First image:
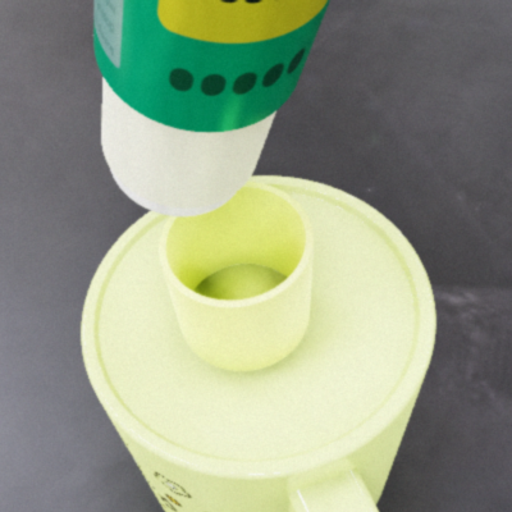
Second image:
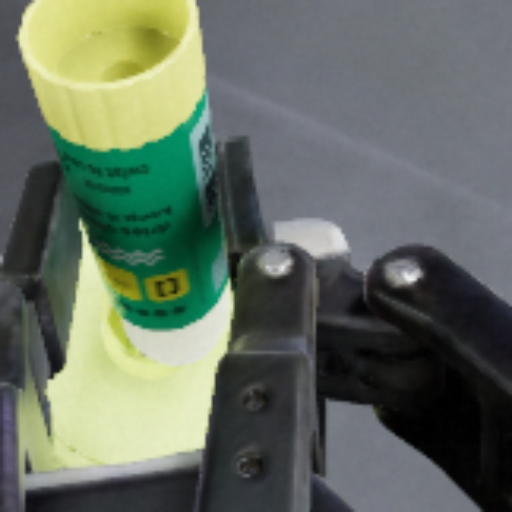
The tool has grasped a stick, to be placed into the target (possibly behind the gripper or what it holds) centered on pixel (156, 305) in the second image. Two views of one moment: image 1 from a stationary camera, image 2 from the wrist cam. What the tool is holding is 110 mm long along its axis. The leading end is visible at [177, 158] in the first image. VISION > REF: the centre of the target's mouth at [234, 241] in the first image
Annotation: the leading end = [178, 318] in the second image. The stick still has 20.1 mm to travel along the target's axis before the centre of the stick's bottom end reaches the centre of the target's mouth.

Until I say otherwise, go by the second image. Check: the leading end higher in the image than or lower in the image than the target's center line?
Lower

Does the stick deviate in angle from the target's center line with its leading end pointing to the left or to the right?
Right

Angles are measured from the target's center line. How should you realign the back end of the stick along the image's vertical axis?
Tilt it down
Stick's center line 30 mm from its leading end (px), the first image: [204, 17]
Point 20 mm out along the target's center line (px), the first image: [226, 170]
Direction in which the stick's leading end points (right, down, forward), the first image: [-0.08, 0.34, 0.94]
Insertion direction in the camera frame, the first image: [0.19, 0.44, 0.88]
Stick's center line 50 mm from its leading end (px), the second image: [153, 213]
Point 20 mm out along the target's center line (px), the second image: [158, 287]
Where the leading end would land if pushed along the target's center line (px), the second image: [174, 334]
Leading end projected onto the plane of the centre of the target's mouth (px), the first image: [191, 229]

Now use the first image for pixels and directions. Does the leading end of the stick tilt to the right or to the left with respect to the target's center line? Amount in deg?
Left, 14.7°

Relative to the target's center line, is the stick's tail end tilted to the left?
No

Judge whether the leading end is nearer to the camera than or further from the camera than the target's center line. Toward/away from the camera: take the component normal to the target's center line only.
Further

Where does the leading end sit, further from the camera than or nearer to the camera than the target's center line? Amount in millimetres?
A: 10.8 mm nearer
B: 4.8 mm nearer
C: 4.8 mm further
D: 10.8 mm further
C
